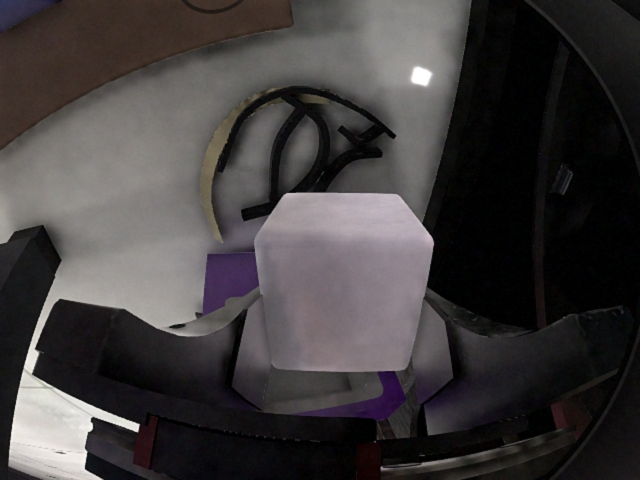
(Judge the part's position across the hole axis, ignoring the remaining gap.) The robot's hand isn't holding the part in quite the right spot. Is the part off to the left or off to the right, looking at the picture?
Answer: It's off to the right.
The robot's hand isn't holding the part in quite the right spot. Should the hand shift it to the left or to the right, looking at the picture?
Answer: It should shift it to the left.
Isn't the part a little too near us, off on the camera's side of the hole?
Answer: No
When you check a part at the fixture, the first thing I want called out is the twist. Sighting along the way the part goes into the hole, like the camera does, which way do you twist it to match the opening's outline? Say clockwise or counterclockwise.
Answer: counterclockwise
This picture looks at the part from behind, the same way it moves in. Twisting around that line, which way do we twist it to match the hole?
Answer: Counterclockwise.
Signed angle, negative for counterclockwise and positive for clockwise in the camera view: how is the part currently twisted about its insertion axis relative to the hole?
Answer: 17°
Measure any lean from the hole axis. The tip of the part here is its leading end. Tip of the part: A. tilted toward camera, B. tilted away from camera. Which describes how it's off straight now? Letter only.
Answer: A
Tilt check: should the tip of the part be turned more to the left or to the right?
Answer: left
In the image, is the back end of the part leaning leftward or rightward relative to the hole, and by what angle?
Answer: Leftward, 11°
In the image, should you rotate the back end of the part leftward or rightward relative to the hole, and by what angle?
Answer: Rightward, 11°
